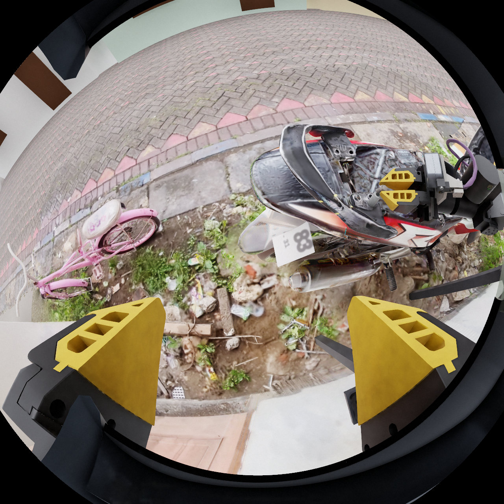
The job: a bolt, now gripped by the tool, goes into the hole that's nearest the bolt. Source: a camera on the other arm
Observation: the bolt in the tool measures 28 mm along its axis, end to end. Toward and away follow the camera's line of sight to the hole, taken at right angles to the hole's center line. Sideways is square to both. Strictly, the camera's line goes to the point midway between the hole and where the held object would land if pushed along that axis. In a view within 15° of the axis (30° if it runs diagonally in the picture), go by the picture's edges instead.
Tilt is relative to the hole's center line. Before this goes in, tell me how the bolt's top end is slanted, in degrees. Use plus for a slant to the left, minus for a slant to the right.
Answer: -18°
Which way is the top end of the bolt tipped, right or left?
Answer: It's tipped right.
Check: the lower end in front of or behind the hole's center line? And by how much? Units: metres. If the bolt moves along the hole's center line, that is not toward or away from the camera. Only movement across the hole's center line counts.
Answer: Hard to tell from this view: somewhere between 0.0010 m in front and 0.0100 m behind. I'd look again from closer, or from another side.
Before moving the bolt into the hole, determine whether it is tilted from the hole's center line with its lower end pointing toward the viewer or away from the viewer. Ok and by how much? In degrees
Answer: 12 degrees away
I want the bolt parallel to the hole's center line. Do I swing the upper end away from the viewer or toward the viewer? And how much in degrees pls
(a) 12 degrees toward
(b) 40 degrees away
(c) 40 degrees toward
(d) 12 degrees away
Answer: d
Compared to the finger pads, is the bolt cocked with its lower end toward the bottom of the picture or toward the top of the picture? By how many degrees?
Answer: 6 degrees up
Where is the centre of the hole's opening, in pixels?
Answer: (377, 194)
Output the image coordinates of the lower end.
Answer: (376, 190)
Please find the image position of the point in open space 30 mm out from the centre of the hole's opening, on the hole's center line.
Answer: (384, 185)
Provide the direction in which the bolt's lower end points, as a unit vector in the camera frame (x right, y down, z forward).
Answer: [0.02, -0.08, 1.00]
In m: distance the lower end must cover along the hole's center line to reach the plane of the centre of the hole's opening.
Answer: Unclear at this size: about 0.0000 to 0.0350 m. A closer look would help.
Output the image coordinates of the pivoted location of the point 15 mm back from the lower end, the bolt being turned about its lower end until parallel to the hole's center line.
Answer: (380, 186)
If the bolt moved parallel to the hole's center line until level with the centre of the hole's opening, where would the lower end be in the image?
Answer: (376, 191)
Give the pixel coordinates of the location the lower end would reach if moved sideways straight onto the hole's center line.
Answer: (378, 194)
